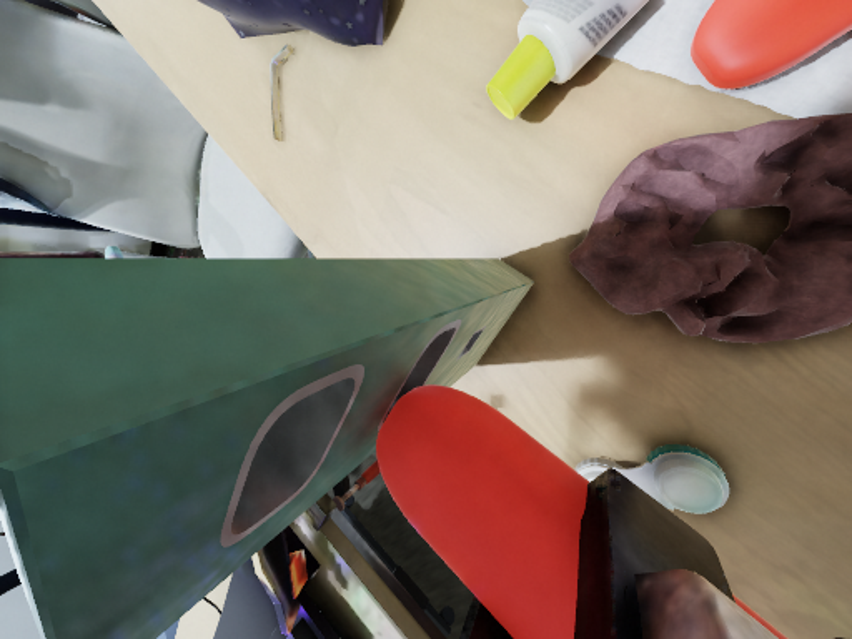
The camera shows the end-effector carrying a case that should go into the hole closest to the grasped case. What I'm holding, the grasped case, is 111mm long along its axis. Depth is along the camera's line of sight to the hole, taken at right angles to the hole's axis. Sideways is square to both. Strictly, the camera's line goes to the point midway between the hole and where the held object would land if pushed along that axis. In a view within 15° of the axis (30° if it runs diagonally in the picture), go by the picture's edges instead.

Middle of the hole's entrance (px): x=419, y=377
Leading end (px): x=393, y=412
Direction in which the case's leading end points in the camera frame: [-0.76, -0.58, 0.30]
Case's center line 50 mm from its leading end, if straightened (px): x=548, y=561
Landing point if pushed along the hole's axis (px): x=387, y=406

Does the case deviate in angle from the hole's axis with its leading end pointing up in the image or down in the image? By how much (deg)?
Down, 0.8 degrees

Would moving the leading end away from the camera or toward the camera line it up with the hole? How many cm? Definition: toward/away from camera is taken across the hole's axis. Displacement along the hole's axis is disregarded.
Hard to tell from this view: probably between 0.10 cm toward and 0.90 cm away. A closer look or another angle would help.
